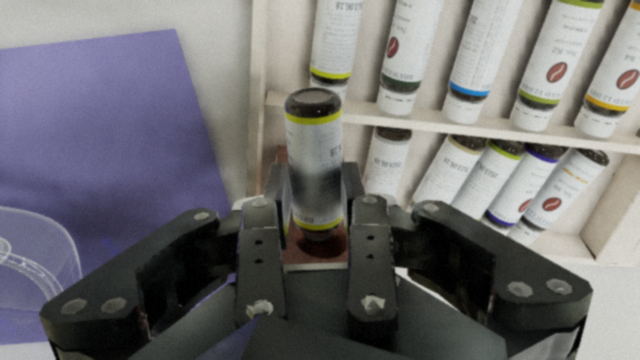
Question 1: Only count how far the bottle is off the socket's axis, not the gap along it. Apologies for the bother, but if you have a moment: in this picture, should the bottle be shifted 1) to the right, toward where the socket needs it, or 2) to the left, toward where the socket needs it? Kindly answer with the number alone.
1
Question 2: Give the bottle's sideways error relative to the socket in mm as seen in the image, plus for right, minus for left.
-2 mm
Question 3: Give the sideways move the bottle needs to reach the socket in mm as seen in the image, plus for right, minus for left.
+2 mm
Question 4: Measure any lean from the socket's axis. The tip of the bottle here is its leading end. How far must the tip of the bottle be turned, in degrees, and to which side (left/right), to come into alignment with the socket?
10 degrees, left
